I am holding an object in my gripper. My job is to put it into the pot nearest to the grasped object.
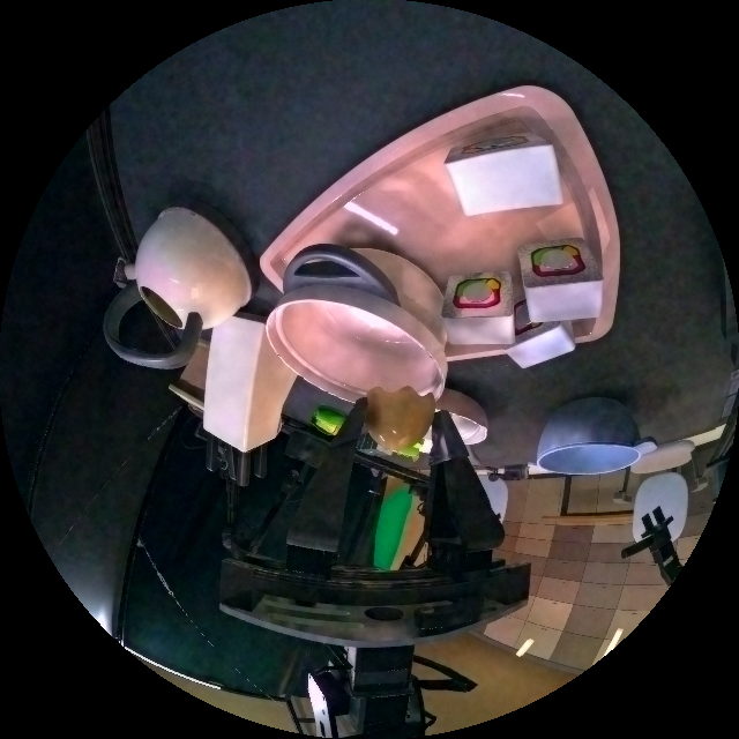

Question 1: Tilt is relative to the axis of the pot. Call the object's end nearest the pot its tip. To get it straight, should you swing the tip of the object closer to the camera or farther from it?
farther

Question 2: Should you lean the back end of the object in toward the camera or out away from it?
toward

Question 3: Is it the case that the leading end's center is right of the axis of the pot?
yes

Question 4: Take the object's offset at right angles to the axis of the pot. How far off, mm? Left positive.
-33.1 mm

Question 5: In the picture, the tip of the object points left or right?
left

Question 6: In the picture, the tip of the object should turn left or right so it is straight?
right

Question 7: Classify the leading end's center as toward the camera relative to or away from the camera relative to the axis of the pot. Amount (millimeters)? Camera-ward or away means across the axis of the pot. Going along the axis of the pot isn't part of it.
toward, 6.7 mm
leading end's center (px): (399, 392)
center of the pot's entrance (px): (349, 368)
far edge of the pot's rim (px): (345, 399)
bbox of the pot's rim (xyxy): [268, 302, 440, 409]
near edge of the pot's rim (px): (357, 310)
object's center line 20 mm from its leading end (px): (393, 426)
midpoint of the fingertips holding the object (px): (401, 403)
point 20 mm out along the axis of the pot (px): (337, 397)
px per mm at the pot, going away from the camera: 0.7
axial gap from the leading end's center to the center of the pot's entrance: 6.5 mm
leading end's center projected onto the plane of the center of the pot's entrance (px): (402, 383)
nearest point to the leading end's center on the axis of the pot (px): (345, 377)
